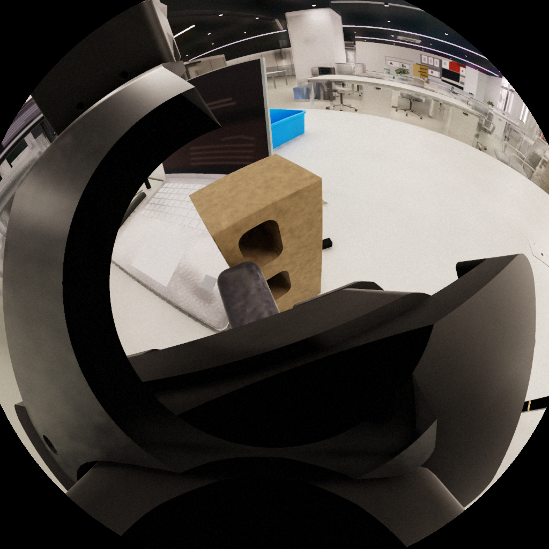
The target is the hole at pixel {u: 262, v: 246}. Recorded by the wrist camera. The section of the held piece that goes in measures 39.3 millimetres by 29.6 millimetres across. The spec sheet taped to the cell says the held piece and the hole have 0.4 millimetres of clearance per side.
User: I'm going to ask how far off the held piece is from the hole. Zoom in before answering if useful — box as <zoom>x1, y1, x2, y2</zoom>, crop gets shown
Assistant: <zoom>150, 170, 320, 340</zoom>
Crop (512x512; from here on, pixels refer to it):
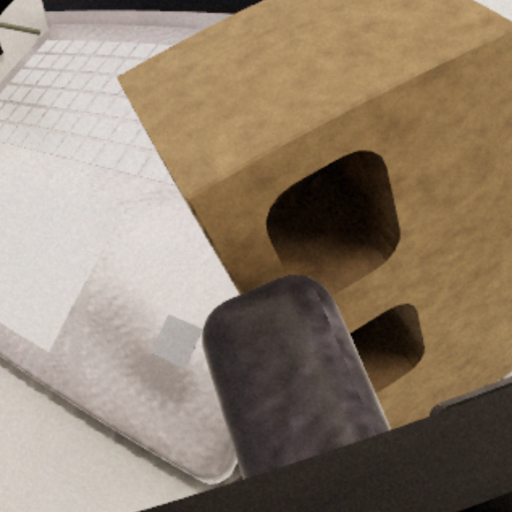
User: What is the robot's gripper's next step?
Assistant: Swing the held piece's rear end 12 deg to the right and 6 deg toward the viewer, pivoting on its leading end. Turn it 2 deg clockwise, as seen from its rear end. Shift the held piece 23.7 mm to the right and 3.7 mm toward the viewer. Then guide it straight in.
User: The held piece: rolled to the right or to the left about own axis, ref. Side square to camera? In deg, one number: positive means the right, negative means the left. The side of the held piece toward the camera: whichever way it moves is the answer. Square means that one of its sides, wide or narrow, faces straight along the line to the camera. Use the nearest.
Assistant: -7
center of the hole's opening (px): [338, 231]
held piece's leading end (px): [271, 314]
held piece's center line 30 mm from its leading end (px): [314, 432]
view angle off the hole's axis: 50 deg
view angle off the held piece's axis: 60 deg
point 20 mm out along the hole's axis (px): [385, 287]
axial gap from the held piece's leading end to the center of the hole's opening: 4.9 mm
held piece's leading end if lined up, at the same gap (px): [349, 244]
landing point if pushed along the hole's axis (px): [262, 300]
